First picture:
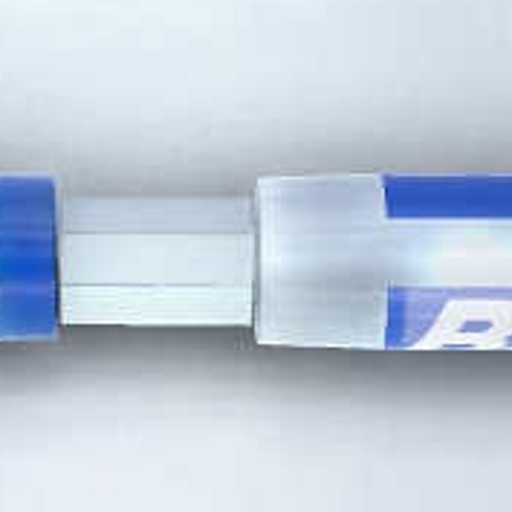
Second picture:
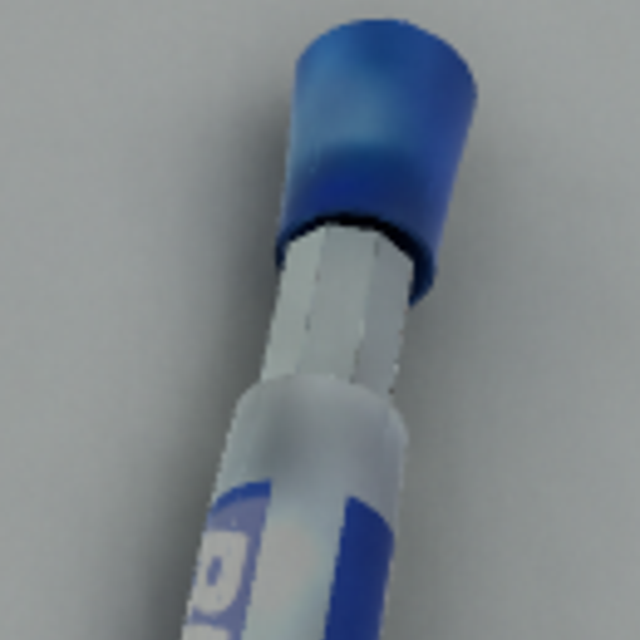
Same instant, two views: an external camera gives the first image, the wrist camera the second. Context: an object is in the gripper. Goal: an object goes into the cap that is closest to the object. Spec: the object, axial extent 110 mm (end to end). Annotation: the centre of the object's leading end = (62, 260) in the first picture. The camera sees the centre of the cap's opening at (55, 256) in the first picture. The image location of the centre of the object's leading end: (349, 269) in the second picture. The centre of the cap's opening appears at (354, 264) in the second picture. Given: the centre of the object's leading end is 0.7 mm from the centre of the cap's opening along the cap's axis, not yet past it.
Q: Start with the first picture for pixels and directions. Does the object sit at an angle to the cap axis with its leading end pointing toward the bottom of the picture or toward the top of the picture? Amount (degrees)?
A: 0°
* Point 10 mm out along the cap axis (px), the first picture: (158, 256)
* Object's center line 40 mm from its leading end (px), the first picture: (477, 261)
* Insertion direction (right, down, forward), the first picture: [-1.00, 0.01, 0.04]
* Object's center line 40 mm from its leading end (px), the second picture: (283, 623)
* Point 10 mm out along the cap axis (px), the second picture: (340, 345)
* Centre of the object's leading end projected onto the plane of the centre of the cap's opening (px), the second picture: (350, 264)
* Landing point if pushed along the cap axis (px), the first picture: (55, 261)

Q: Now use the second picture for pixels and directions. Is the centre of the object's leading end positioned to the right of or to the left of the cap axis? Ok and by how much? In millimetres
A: Left, 0.4 mm
